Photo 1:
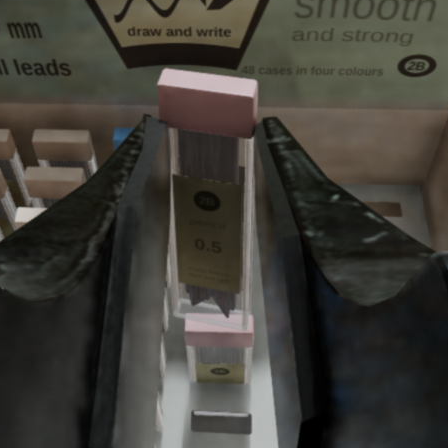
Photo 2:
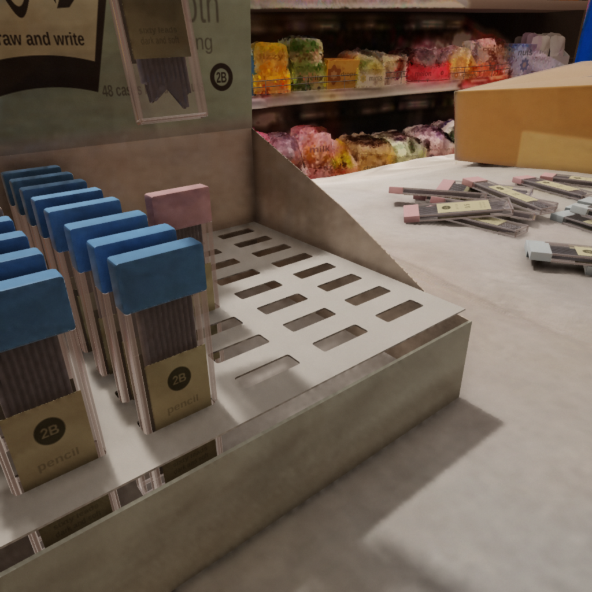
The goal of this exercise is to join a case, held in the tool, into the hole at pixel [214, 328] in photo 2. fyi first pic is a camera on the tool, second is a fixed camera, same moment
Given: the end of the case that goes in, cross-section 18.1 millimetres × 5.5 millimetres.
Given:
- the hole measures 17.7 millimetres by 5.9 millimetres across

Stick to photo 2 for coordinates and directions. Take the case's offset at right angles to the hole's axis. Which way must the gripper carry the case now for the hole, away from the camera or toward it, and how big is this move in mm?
Toward the camera, 6.0 mm.
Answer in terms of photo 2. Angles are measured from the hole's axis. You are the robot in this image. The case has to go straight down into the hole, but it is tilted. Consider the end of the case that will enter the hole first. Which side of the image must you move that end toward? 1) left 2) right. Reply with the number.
1
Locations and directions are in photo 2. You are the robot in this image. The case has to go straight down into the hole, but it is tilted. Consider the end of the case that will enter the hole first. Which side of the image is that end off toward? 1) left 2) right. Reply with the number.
2
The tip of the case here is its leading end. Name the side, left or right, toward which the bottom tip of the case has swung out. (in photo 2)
right
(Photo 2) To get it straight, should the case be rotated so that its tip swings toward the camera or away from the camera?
Away from the camera
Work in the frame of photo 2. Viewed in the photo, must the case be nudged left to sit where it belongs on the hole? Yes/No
No
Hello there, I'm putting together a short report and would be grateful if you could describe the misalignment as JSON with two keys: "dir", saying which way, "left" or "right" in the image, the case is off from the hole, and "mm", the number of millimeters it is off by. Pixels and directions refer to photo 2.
{"dir": "left", "mm": 5.1}
